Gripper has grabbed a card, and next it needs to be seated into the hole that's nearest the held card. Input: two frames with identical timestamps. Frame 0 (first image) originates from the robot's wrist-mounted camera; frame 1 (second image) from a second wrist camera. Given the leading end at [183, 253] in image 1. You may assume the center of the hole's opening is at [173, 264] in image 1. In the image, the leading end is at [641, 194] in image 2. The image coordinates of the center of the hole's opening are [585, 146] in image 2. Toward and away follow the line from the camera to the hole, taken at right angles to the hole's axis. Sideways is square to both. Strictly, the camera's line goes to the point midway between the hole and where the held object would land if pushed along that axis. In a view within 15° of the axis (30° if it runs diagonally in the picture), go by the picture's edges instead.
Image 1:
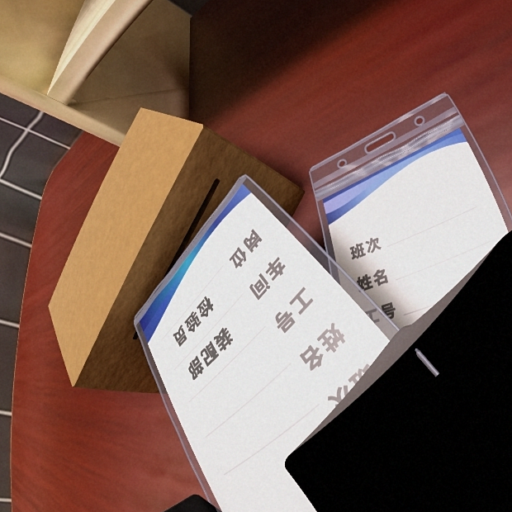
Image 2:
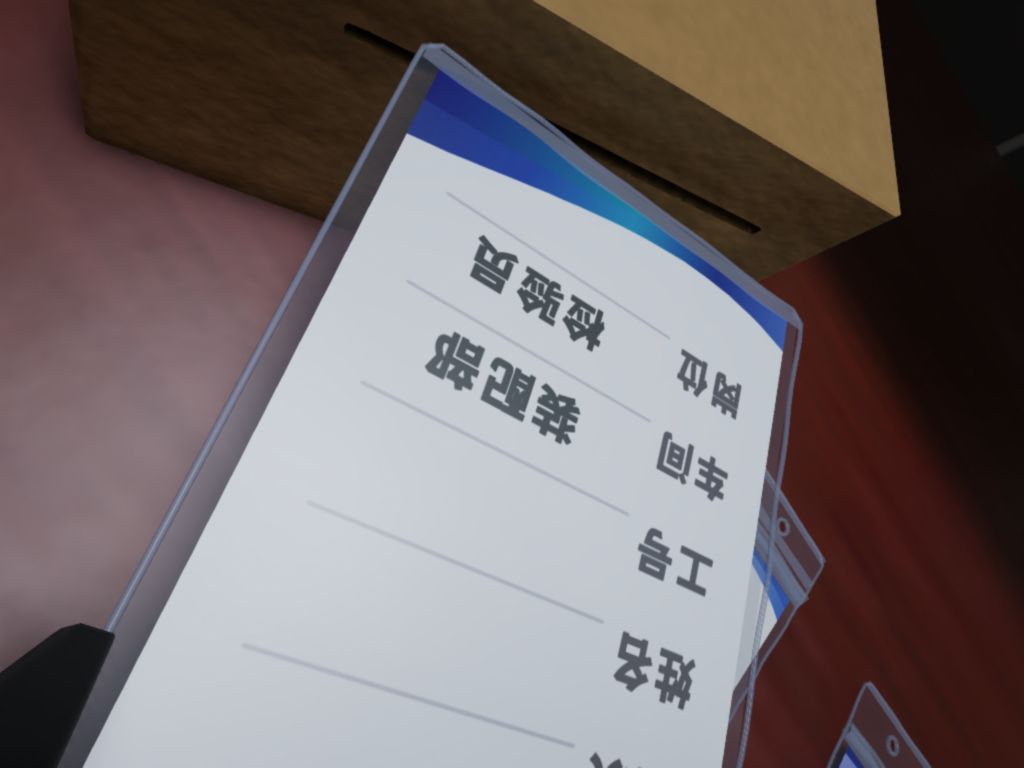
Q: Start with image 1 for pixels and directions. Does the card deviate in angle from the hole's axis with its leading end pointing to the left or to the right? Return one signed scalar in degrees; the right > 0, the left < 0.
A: +11

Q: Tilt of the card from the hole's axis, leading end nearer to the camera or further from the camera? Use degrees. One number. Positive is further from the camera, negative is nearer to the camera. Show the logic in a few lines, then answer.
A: If it were straight, the card would be seen about 39° from end-on
It's seen about 45° from end-on
Its rear end leans 45 - 39 = 6° further from the camera, so its leading end points nearer to the camera
Final answer: -6

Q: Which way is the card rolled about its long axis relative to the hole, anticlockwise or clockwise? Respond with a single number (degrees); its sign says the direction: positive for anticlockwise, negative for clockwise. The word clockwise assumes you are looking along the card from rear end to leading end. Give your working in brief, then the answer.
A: Across its leading end, its midline runs from [134, 318] to [242, 174]
Matched to the hole, that would run from [135, 318] to [240, 173]
So it's rolled about 1° clockwise
Final answer: -1

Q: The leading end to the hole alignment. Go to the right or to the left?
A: left

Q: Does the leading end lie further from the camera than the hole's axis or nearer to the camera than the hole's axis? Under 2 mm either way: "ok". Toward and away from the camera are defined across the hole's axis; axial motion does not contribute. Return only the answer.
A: nearer

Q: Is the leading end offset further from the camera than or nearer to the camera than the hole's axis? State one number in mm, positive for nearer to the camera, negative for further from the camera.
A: +6.6

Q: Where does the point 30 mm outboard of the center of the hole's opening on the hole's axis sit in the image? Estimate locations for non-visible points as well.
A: [214, 308]

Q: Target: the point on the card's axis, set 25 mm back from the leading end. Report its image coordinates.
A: [212, 303]

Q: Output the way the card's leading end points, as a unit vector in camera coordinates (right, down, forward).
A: [-0.39, -0.54, 0.74]

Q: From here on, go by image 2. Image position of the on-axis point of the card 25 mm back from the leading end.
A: [599, 342]

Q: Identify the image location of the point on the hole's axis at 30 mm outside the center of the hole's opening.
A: [571, 332]

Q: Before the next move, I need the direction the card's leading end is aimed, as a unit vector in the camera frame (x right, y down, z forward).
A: [0.29, -0.87, 0.40]

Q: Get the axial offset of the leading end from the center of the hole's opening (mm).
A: 7.5

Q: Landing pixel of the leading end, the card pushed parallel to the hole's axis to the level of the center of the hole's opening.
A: [643, 151]

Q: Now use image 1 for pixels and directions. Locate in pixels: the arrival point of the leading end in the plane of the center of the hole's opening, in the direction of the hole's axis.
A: [173, 244]

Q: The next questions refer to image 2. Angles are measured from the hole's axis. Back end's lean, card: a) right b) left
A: b

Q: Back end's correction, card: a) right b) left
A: a

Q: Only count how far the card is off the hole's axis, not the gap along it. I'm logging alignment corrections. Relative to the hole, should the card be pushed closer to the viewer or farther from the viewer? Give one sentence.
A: It should be pushed closer to the viewer.
